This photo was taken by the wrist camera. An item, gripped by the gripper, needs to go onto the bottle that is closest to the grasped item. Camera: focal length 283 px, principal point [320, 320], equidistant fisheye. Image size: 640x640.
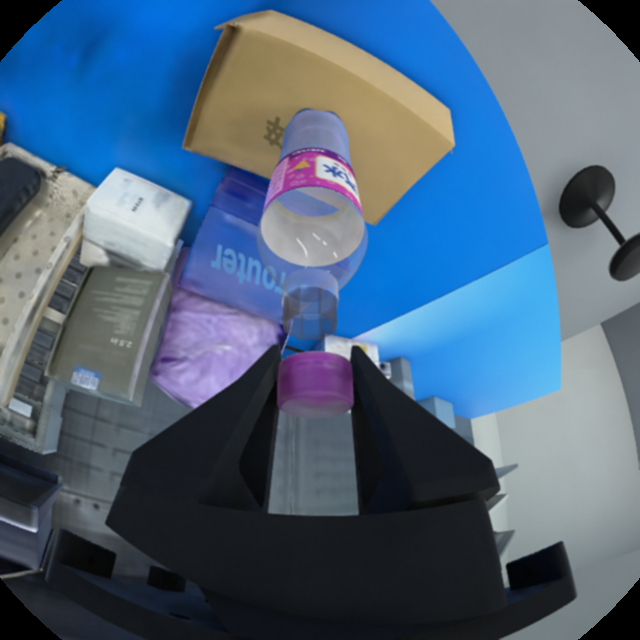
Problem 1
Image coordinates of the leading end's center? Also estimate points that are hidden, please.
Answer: [315, 369]
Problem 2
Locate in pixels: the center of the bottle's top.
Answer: [309, 327]
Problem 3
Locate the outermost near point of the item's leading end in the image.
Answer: [315, 350]
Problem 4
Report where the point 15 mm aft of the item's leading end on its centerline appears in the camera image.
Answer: [315, 403]
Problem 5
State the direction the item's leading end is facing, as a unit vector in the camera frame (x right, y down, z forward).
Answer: [-0.02, -0.81, 0.59]
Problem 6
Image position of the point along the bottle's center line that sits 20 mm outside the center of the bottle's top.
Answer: [309, 370]
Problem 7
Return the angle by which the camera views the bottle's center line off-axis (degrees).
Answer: 60°
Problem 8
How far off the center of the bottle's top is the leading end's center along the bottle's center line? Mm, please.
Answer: 18.9 mm
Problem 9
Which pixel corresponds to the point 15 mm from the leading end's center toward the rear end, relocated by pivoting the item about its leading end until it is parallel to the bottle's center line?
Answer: [314, 404]
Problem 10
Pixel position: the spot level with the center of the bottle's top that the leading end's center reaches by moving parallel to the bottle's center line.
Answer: [315, 328]
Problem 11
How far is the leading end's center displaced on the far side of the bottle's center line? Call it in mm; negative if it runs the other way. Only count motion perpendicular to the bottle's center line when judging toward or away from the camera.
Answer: 1.6
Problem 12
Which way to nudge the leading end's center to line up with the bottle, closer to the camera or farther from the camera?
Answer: Closer
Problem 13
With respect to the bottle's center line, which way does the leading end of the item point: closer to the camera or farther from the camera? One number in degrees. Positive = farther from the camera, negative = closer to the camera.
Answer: 4
